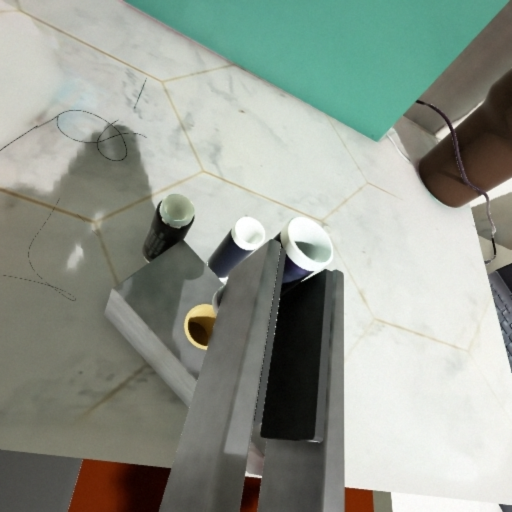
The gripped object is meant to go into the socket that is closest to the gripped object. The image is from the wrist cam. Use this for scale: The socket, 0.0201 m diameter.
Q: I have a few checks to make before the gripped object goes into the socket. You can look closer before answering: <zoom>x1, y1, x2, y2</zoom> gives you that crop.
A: <zoom>140, 210, 350, 420</zoom>
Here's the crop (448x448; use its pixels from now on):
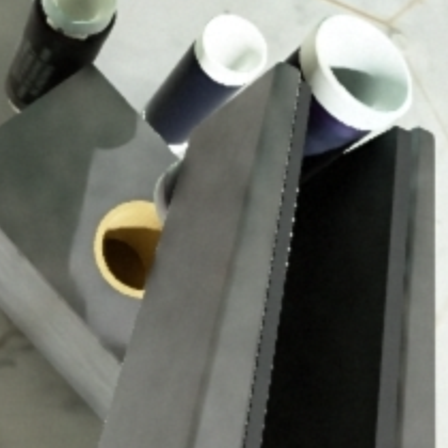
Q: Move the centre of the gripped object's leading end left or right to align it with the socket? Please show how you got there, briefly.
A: Leading end at x=195, y=207, socket at x=142, y=248
Gap along the axis ≈ 29.9 mm
Pushed straight in, it lands at x=148, y=244
Its miss has a component of 5.2 px right
Scale that way ≈ 3.98 px/mm
Offset = 5.2 / 3.98 = 1.3 mm
Answer: left
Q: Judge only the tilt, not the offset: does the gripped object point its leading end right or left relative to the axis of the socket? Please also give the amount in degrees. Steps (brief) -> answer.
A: Leading end at x=195, y=207
50 mm back along its center line: x=338, y=86
If it were straight, that would be at x=316, y=111
The difference has a component of 26.4 px right
At about 5.51 px/mm, that's 26.4 / 5.51 = 4.8 mm
Its back end leans asin(4.8 / 50) = 6° that way, so its leading end points left
Answer: 6 degrees left
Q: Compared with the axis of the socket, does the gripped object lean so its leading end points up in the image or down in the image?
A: down
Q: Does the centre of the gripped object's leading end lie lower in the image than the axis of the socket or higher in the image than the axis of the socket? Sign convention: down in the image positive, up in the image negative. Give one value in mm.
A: -1.1
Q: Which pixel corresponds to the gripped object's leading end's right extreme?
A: x=235, y=215
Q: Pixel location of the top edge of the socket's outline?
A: x=145, y=208
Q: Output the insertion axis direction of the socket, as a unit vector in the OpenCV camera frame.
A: [-0.44, 0.42, 0.80]
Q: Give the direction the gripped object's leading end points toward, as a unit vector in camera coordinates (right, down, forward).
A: [-0.52, 0.50, 0.70]
